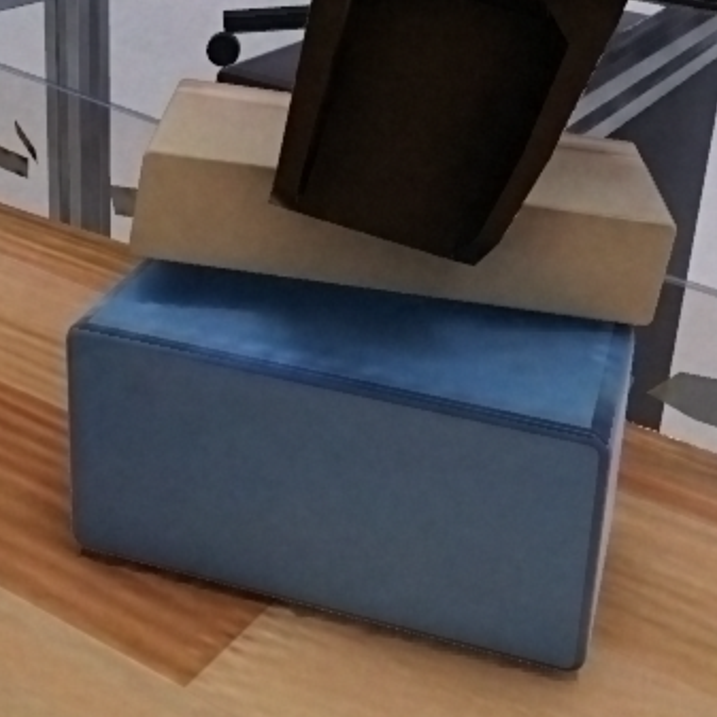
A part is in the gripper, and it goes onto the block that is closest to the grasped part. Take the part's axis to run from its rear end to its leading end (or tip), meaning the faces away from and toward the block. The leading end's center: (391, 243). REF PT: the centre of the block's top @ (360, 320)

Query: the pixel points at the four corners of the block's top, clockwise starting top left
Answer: (61, 323), (169, 227), (636, 316), (611, 441)
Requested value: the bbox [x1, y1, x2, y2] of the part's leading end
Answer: [126, 170, 651, 328]
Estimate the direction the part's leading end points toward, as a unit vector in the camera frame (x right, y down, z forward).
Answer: [-0.15, 0.92, 0.37]
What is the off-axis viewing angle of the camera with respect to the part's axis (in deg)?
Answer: 65°
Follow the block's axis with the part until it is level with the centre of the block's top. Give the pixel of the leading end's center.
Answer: (389, 270)
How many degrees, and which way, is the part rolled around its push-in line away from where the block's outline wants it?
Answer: 16° counterclockwise.
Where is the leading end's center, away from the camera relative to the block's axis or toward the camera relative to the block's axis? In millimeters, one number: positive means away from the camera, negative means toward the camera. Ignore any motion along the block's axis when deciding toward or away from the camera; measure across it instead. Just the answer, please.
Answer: 13.5
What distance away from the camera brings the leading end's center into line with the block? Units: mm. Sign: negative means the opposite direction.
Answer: -13.5
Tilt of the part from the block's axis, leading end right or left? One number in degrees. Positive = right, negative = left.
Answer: -4
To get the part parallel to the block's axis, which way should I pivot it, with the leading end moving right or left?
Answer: Right
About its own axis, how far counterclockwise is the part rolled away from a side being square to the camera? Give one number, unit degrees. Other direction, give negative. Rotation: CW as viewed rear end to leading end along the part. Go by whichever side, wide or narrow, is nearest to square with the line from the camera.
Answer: 4
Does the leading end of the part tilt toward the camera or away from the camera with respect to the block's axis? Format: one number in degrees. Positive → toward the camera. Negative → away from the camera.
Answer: -1
